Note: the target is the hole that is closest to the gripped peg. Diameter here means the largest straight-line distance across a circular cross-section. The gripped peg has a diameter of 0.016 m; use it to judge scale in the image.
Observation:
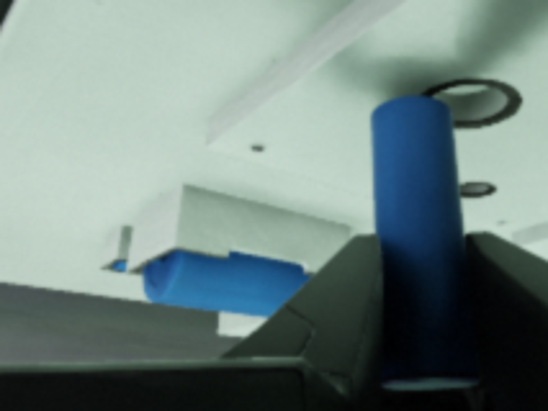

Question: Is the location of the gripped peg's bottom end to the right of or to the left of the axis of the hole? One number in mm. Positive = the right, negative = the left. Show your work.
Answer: Leading end at [411, 114], hole at [467, 106]
Gap along the axis ≈ 6.1 mm
Pushed straight in, it lands at [409, 87]
Its miss has a component of 55.7 px to the left
Scale that way ≈ 4.91 px/mm
Offset = 55.7 / 4.91 = 11.3 mm
Final answer: -11.3
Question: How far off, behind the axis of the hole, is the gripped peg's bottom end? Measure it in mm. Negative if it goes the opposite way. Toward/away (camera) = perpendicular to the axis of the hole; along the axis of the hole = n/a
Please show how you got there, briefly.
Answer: Leading end at [411, 114], hole at [467, 106]
Gap along the axis ≈ 6.1 mm
Pushed straight in, it lands at [409, 87]
Its miss has a component of 22.4 px toward the viewer
Scale that way ≈ 2.41 px/mm
Offset = 22.4 / 2.41 = 9.3 mm
Final answer: -9.3
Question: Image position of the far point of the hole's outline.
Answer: [466, 124]
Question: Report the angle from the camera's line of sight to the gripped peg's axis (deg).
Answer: 62°
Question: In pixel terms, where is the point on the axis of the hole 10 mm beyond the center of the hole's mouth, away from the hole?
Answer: [470, 148]
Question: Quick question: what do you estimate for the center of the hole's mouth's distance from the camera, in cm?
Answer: 13.4 cm
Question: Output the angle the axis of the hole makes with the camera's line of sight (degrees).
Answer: 61°
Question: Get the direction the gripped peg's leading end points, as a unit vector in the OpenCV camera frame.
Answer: [-0.02, -0.89, 0.45]
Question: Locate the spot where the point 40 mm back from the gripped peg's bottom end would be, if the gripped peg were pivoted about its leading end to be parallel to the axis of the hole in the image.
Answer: [419, 325]
